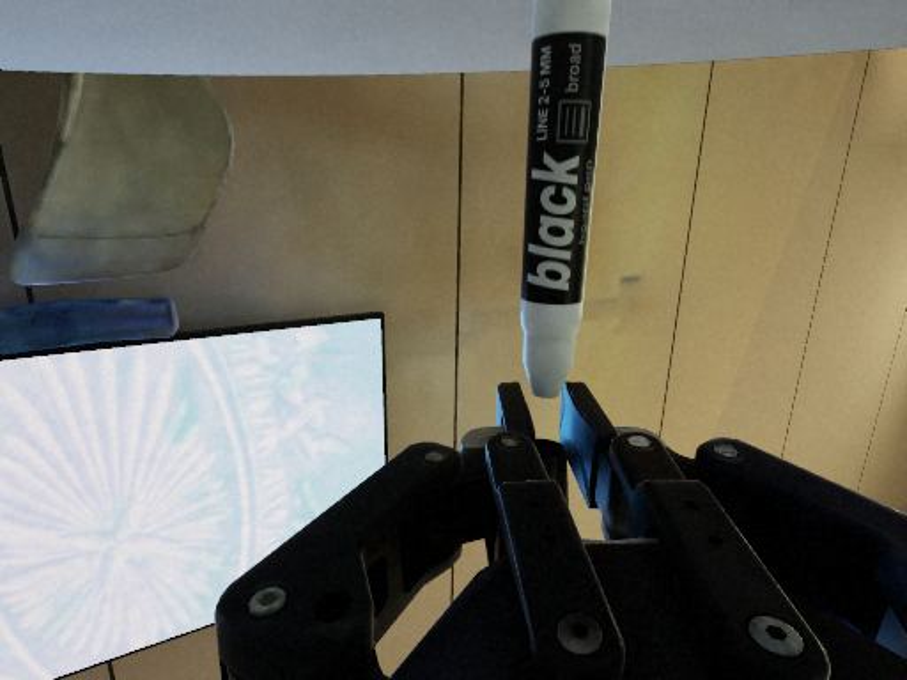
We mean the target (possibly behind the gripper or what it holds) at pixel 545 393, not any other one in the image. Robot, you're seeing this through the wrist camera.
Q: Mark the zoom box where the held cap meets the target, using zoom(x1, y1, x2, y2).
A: zoom(450, 350, 630, 530)
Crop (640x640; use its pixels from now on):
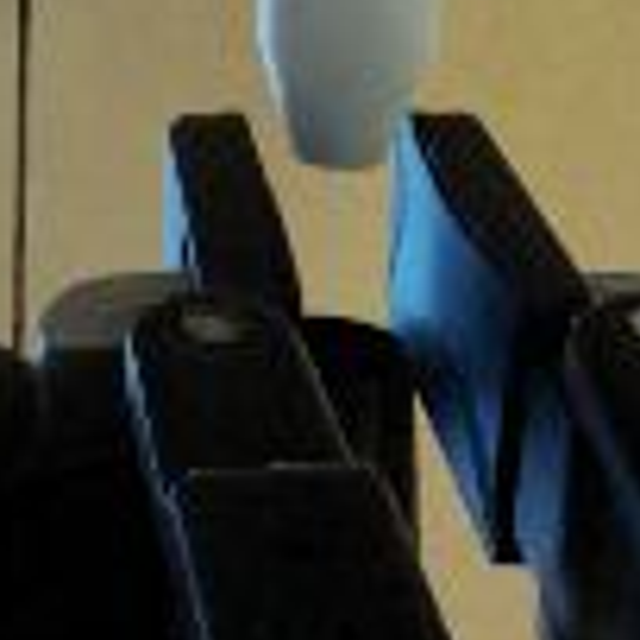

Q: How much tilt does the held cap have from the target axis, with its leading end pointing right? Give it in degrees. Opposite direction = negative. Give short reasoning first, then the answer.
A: Leading end at [325, 346]
10 mm back along its center line: [320, 453]
If it were straight, that would be at [318, 448]
The difference has a component of 1.7 px right
At about 11.47 px/mm, that's 1.7 / 11.47 = 0.1 mm
Its back end leans asin(0.1 / 10) = 1° that way, so its leading end points left
=> -1

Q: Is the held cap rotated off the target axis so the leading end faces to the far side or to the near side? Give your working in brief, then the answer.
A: Leading end at [325, 346]
10 mm back along its center line: [320, 453]
If it were straight, that would be at [318, 448]
The difference has a component of 5.5 px to the near side
At about 5.97 px/mm, that's 5.5 / 5.97 = 0.9 mm
Its back end leans asin(0.9 / 10) = 5° that way, so its leading end points to the far side
=> Far side

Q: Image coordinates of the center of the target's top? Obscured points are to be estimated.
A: [338, 152]

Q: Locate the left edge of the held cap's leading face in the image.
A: [236, 338]

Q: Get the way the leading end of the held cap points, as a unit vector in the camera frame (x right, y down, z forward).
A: [0.02, -0.98, -0.19]

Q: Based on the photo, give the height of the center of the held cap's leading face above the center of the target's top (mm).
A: 19.1 mm

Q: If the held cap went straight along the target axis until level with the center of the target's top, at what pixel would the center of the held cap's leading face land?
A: [339, 140]
